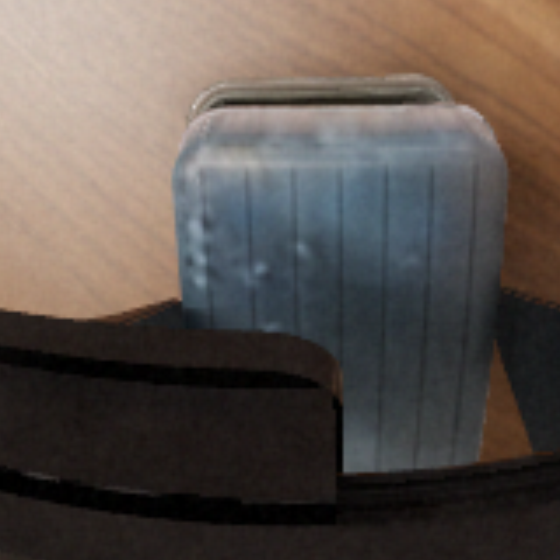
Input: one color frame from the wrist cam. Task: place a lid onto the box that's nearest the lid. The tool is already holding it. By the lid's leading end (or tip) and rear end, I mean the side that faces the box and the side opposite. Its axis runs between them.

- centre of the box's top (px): (331, 287)
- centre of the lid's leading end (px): (339, 318)
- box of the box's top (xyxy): [192, 84, 455, 454]
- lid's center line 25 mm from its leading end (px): (341, 372)
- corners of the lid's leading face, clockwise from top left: (177, 105), (497, 100), (466, 462), (209, 467)

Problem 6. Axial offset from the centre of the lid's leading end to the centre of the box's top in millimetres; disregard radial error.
Hard to tell at this size: probably 0 to 20 mm. A closer look would help.
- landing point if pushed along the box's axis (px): (333, 300)
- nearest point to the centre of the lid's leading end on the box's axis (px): (336, 304)

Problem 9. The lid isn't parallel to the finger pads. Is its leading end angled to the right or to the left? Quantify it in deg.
0.0°

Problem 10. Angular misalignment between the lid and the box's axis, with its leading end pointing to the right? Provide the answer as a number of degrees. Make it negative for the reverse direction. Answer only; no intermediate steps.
7.6

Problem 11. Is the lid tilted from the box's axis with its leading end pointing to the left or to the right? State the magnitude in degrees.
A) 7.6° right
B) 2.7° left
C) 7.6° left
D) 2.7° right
A

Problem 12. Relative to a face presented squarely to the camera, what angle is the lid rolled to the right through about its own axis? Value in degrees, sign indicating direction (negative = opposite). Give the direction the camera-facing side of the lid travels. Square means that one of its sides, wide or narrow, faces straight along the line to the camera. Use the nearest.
2.3

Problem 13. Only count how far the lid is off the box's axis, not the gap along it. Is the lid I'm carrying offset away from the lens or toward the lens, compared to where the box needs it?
It's offset away from the lens.

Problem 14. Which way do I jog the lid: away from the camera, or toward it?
toward

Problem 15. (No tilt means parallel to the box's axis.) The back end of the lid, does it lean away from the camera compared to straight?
Yes
